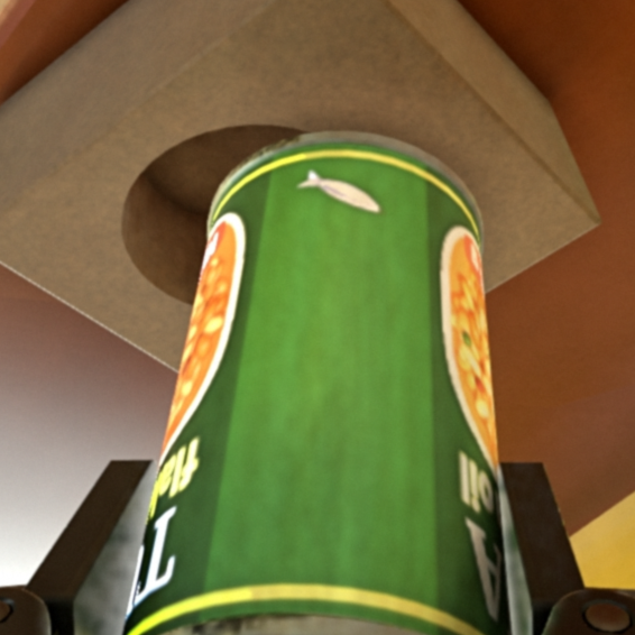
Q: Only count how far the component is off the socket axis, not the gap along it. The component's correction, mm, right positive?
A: -18.3 mm

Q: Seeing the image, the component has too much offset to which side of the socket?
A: The right

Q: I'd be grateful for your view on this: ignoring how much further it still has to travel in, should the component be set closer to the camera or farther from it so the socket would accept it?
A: farther

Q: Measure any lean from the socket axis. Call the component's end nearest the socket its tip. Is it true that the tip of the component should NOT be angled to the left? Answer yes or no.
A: no

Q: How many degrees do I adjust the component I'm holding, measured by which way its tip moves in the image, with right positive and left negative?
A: -9°

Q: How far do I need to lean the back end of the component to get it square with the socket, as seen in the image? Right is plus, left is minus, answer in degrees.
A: 9°
